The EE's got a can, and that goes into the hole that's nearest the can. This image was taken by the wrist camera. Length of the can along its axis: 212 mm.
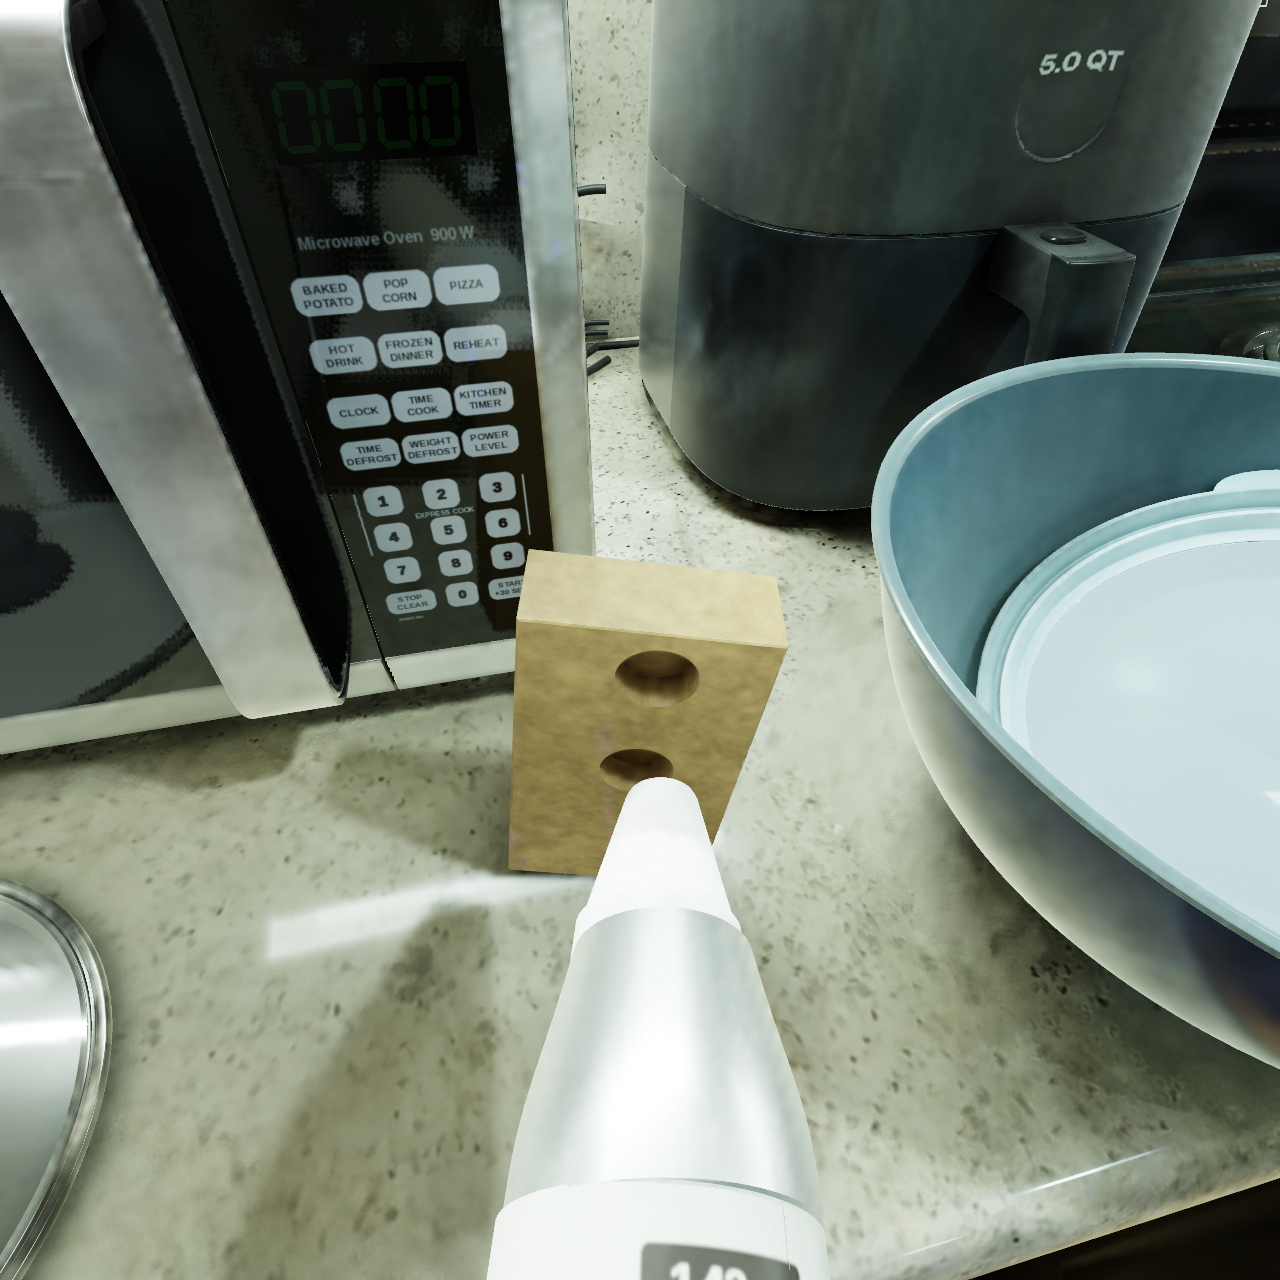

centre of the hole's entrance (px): (657, 679)
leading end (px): (661, 794)
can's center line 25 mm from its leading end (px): (660, 878)
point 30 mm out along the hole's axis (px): (658, 769)
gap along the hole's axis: 29.6 mm
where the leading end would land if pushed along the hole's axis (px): (660, 706)

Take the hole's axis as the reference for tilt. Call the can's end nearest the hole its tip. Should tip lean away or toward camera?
toward

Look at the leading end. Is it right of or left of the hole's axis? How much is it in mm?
0.8 mm right

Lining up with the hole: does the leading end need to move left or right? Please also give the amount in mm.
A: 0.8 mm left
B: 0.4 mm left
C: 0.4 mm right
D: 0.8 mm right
A

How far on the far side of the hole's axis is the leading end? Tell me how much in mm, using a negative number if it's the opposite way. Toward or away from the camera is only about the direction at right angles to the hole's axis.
11.3

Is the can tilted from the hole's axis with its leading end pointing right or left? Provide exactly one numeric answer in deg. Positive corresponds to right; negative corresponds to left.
1
